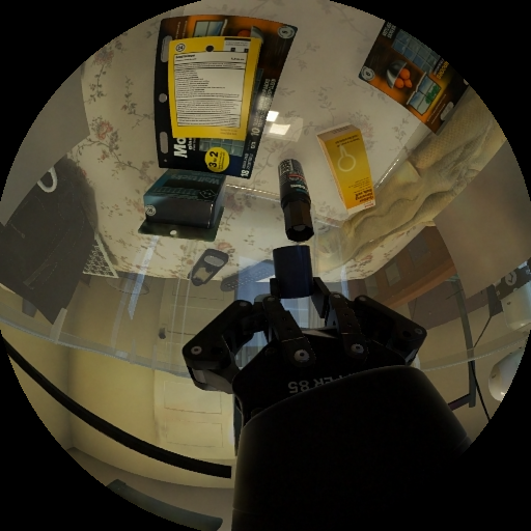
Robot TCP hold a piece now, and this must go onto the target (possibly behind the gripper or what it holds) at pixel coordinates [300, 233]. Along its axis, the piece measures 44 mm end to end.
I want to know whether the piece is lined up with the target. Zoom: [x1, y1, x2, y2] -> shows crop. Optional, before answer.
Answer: [220, 200, 350, 330]
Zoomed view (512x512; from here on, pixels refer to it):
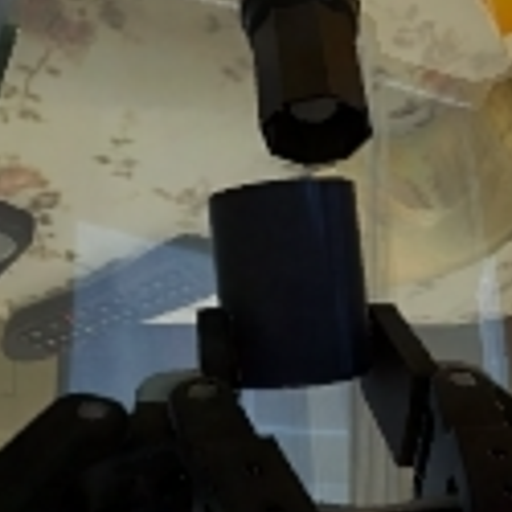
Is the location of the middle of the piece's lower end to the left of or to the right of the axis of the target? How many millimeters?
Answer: Left, 10 mm
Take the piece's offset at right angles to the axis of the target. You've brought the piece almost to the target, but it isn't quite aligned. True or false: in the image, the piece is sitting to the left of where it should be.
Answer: True
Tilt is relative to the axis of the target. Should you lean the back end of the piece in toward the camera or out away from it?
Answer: toward
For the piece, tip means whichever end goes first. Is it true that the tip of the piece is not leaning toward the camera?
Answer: No
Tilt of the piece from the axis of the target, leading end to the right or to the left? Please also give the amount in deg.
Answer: Left, 1 deg
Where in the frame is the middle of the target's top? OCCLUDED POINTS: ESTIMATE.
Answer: [317, 131]
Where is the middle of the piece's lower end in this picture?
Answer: [280, 191]
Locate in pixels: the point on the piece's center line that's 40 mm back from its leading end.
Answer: [298, 363]
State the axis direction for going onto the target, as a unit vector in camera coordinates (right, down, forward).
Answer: [0.00, -0.87, 0.49]
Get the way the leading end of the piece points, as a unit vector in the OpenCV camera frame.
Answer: [-0.10, -0.99, 0.07]
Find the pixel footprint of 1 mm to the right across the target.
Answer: 4.0
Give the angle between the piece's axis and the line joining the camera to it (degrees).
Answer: 82 deg
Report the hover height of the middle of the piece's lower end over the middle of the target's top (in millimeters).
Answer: 18 mm
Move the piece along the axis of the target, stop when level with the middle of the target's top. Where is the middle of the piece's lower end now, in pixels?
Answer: [275, 132]
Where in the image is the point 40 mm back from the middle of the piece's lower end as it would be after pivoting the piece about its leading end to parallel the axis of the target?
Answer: [293, 351]
